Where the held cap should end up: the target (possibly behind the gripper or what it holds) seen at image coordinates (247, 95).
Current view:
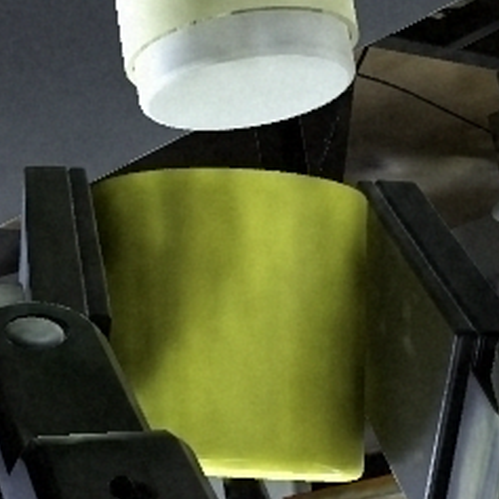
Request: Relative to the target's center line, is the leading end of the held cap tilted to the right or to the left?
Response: Right
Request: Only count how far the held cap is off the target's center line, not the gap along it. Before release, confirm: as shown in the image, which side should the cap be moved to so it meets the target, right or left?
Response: Right
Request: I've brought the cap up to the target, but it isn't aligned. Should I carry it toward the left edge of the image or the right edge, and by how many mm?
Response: The right edge, 4.1 mm
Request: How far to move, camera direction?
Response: 4.1 mm away from the camera.
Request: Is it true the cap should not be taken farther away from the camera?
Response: No
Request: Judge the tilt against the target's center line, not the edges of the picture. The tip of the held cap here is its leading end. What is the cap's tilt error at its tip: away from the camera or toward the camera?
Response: The tip is off by 4.1° toward the camera.
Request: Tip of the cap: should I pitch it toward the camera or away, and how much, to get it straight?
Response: Away, 4.1°
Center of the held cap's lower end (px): (226, 197)
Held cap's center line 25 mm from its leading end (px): (220, 427)
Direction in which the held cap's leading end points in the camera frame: [0.06, -0.97, 0.22]
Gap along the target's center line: 13.0 mm
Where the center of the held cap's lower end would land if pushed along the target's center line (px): (209, 88)
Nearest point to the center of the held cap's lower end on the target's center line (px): (265, 202)
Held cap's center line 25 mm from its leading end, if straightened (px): (260, 424)
